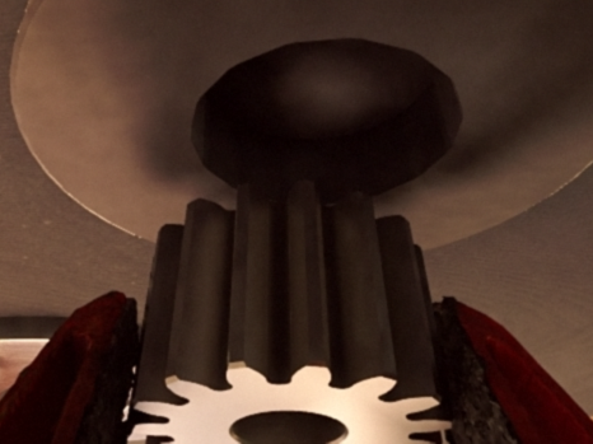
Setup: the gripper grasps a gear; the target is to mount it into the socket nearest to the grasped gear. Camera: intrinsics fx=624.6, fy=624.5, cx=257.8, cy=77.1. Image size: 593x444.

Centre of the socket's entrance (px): (325, 134)
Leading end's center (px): (286, 260)
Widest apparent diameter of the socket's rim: 271 px
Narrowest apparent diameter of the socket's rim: 163 px
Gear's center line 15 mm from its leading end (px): (287, 354)
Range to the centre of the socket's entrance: 10.3 cm
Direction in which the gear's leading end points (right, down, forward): [0.02, -0.68, 0.74]
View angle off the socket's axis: 53°
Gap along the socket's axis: 15.7 mm
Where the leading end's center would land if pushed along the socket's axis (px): (281, 177)
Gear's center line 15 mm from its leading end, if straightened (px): (291, 357)
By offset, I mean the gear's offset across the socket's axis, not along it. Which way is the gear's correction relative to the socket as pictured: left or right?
Right
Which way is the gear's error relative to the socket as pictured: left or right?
Left
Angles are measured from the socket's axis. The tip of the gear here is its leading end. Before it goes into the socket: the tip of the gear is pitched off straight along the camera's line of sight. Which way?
Away from the lens
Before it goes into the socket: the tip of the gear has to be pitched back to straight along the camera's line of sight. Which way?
Toward the lens
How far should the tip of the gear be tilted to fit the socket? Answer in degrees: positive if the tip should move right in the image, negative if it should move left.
-2°
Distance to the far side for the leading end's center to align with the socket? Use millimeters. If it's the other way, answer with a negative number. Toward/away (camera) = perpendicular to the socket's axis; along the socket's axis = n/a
-11.7
